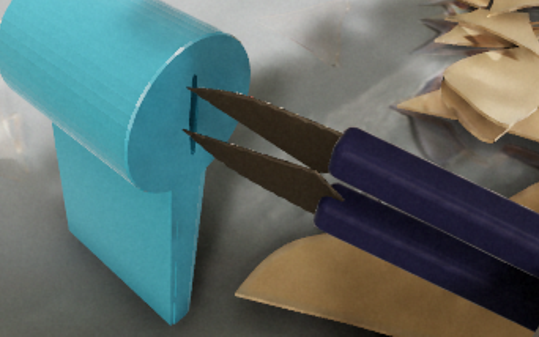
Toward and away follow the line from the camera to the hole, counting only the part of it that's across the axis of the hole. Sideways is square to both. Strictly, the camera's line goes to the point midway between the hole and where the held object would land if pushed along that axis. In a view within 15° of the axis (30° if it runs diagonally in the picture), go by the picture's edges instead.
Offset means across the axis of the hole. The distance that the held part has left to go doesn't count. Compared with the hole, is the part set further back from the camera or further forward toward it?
Further forward

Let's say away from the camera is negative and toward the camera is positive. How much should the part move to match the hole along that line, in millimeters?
-9 mm

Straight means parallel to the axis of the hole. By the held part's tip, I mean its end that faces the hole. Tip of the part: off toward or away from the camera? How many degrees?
Toward, 10.4°

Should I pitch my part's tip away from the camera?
Yes.

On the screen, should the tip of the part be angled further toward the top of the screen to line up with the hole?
Yes

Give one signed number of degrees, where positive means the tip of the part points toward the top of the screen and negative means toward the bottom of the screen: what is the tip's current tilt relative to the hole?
-5.8

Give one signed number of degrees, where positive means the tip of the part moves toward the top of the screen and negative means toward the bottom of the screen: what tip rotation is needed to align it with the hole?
5.8
